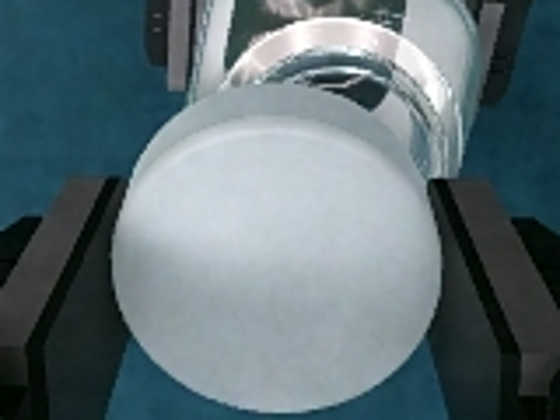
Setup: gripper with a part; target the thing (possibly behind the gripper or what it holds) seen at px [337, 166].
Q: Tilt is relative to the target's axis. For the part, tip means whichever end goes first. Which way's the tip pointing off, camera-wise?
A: Toward the camera.
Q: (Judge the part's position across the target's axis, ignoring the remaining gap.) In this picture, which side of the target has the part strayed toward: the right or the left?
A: It has strayed toward the left.
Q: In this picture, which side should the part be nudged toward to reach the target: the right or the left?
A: It should be nudged toward the right.
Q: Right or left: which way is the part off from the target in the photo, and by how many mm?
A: Left, 9.2 mm
